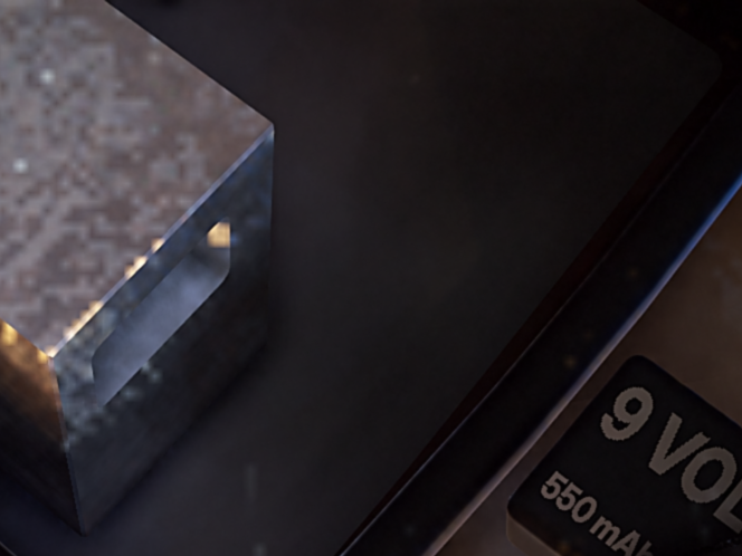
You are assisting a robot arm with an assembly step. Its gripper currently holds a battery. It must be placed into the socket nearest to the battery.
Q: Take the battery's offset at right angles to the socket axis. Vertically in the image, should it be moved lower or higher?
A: Lower
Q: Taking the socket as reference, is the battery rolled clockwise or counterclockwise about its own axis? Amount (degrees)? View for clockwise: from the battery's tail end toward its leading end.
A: 9° counterclockwise
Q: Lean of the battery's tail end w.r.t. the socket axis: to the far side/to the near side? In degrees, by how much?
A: 1° to the near side
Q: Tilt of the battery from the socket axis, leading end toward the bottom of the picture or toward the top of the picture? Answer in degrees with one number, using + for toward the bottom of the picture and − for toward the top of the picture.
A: 0
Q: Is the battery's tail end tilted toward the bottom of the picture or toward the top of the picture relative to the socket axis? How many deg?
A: 0°
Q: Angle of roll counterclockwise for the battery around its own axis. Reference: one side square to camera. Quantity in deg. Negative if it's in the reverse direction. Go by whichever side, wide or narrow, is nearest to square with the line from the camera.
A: -14
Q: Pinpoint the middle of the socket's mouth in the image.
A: [163, 312]
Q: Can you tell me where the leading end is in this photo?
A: [566, 443]
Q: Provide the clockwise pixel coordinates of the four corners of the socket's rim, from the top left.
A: [229, 210], [229, 274], [98, 412], [90, 354]
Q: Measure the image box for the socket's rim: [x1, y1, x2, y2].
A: [90, 210, 229, 412]
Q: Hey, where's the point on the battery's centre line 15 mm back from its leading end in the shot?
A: [663, 517]
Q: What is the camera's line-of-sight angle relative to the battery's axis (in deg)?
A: 81
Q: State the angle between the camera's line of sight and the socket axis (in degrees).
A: 72
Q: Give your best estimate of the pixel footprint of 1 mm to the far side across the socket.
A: 2.4
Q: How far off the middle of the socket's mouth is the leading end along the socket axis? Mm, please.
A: 52 mm
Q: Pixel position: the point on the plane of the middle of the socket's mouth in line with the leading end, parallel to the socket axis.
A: [243, 202]
